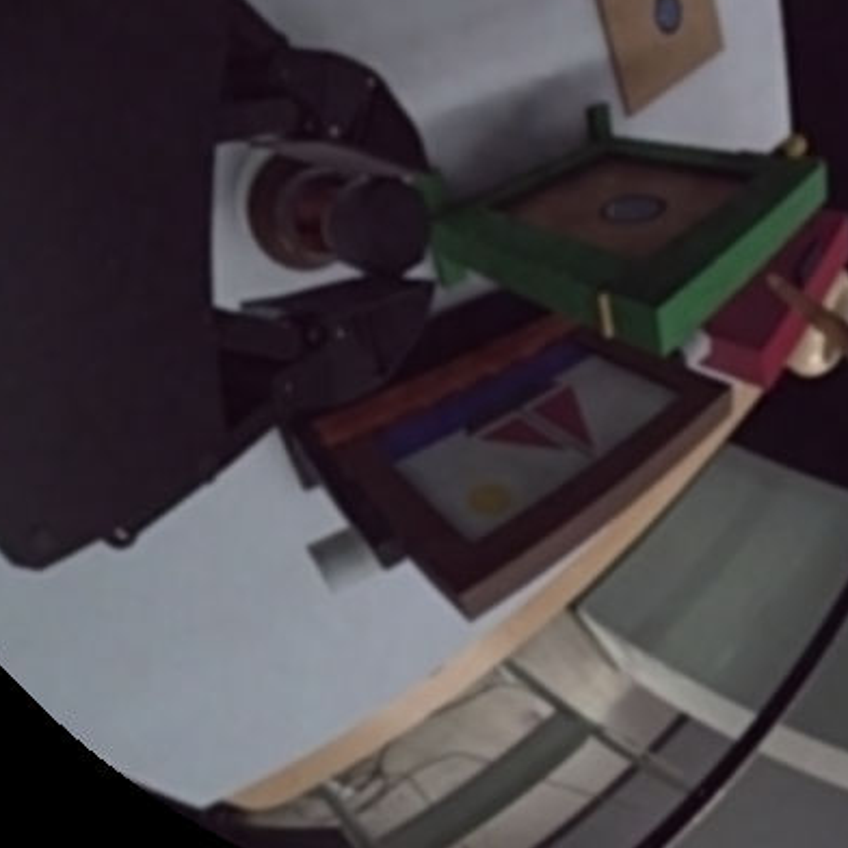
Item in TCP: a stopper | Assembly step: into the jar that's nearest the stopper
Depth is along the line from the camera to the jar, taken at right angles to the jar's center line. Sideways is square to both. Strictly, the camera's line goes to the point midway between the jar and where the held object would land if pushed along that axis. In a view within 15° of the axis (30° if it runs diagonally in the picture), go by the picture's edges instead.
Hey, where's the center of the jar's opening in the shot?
(326, 220)
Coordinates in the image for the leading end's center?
(342, 226)
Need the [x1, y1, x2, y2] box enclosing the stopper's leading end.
[320, 197, 364, 255]
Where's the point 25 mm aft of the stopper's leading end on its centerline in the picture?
(391, 227)
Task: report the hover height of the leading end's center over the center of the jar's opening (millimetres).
10.4 mm
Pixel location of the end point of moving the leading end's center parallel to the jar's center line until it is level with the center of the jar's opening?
(332, 219)
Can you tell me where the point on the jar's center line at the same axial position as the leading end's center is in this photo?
(336, 227)
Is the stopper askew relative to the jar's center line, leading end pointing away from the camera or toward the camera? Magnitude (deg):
Toward, 8 deg
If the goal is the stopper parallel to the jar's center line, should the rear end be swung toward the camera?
Yes
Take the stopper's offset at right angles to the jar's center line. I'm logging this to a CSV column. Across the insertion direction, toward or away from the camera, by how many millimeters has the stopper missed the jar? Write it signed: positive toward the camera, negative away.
-1.8
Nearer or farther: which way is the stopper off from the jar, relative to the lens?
Farther
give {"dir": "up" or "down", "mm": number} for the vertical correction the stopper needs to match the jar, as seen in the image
{"dir": "down", "mm": 1.5}
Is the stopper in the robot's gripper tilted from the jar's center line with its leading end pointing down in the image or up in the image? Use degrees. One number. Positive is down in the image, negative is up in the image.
20
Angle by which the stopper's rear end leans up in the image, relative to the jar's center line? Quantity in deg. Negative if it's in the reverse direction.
20
